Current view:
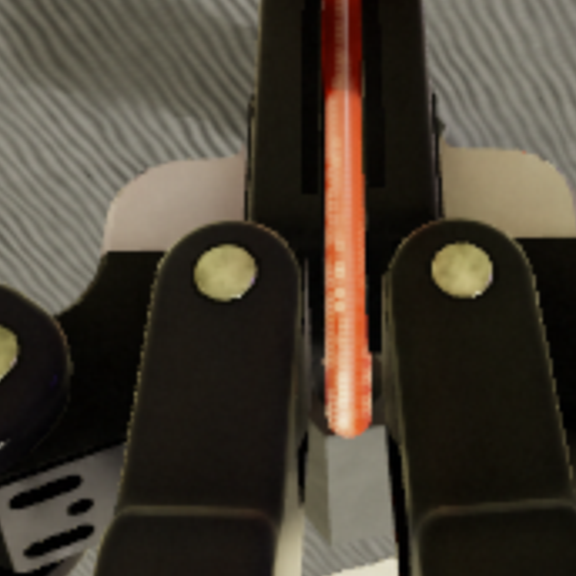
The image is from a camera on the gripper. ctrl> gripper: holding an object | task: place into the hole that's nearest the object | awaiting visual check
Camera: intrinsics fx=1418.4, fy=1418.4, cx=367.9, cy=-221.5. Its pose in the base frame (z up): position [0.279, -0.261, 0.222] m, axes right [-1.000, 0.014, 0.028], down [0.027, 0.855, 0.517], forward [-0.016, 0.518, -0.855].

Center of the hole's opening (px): (348, 378)
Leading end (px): (349, 414)
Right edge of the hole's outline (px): (385, 376)
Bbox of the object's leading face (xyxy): [326, 391, 371, 437]
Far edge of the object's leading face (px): (348, 391)
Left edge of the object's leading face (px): (326, 415)
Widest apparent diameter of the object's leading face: 46 px
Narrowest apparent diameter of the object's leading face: 44 px
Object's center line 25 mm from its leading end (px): (348, 352)
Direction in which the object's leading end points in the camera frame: [0.00, 0.70, 0.72]
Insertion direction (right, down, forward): [0.01, 0.86, 0.52]
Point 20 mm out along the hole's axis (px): (346, 301)
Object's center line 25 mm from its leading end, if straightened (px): (345, 315)
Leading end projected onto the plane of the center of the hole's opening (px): (349, 426)
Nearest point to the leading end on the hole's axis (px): (348, 366)
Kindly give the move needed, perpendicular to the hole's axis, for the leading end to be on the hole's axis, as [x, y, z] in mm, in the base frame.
[0.0, 0.0, -9.2]
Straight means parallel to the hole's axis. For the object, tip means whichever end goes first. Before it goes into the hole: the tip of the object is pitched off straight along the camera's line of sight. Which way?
Away from the lens
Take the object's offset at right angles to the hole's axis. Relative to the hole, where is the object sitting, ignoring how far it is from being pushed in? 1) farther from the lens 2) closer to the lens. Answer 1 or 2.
2
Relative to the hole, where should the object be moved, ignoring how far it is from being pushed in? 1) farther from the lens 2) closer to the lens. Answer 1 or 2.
1
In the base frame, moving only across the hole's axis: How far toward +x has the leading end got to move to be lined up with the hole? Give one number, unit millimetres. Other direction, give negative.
0
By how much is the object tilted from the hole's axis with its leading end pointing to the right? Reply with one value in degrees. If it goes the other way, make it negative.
0
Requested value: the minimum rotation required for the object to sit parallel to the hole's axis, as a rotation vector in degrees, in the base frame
[15, 0, 1]
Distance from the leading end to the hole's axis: 9 mm
